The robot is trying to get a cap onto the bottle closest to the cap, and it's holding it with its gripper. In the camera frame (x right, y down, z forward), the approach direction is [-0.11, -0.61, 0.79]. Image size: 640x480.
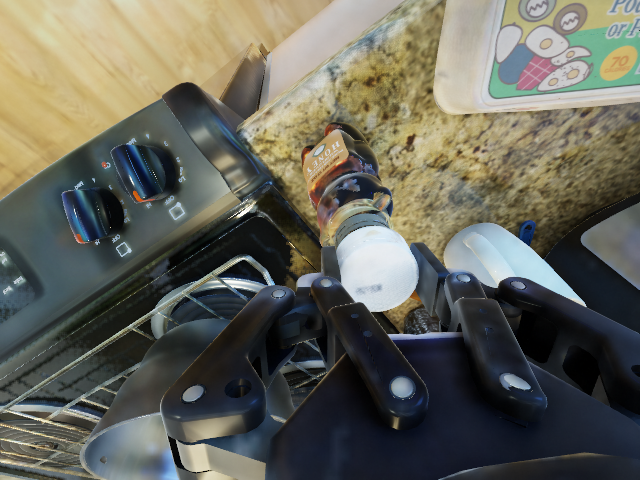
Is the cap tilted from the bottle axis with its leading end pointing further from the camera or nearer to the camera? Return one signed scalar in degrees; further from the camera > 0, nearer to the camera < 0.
14
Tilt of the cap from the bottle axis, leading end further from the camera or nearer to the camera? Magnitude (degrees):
14 deg further
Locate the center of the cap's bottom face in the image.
[371, 260]
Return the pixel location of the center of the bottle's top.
[366, 248]
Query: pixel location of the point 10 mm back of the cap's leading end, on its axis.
[375, 270]
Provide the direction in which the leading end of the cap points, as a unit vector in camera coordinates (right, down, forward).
[-0.03, -0.42, 0.91]
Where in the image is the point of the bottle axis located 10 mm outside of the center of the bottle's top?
[369, 259]
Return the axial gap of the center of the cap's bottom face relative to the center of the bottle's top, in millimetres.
14.4
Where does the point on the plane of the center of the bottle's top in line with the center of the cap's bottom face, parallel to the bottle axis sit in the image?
[365, 244]
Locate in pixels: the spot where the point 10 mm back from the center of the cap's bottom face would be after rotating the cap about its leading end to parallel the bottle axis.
[376, 273]
